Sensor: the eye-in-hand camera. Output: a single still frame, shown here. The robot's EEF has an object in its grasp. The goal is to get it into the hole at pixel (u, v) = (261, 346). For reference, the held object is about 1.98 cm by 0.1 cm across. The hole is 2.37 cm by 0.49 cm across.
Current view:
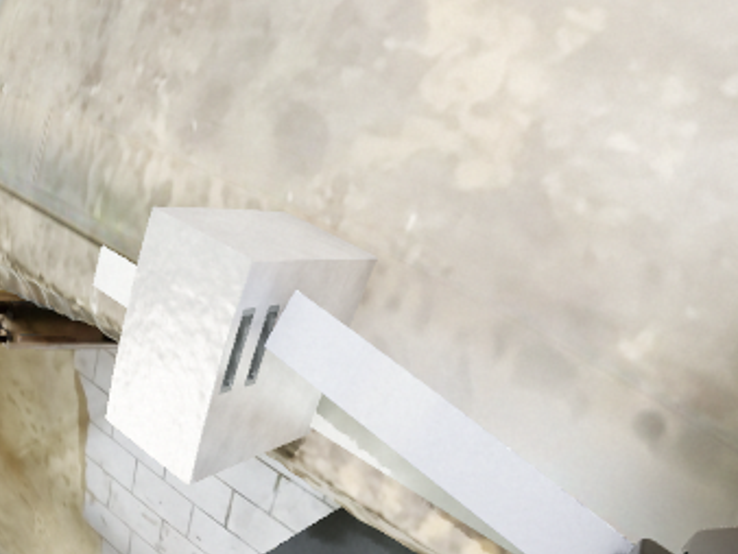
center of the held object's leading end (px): (280, 318)
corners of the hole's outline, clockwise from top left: (267, 312), (277, 310), (255, 378), (246, 381)
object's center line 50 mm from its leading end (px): (403, 412)
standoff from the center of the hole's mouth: 2.7 mm
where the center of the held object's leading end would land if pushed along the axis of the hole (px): (274, 315)
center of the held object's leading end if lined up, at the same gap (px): (267, 350)
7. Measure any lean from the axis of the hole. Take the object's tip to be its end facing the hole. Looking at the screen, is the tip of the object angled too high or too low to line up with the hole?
Too high
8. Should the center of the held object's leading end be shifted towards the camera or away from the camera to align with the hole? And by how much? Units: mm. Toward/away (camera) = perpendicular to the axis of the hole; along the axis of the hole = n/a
away, 3.3 mm
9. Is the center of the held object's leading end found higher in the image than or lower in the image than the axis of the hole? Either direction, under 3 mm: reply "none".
higher
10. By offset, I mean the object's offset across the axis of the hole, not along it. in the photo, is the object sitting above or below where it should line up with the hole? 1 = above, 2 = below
1
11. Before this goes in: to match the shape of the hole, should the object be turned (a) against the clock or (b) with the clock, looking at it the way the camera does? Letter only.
a
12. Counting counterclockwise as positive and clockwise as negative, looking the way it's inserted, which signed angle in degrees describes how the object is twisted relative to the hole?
-12°
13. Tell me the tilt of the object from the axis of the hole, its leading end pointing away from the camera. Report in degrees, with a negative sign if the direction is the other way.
1
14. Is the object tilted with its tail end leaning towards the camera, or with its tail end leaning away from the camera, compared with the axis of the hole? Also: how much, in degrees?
towards, 1°
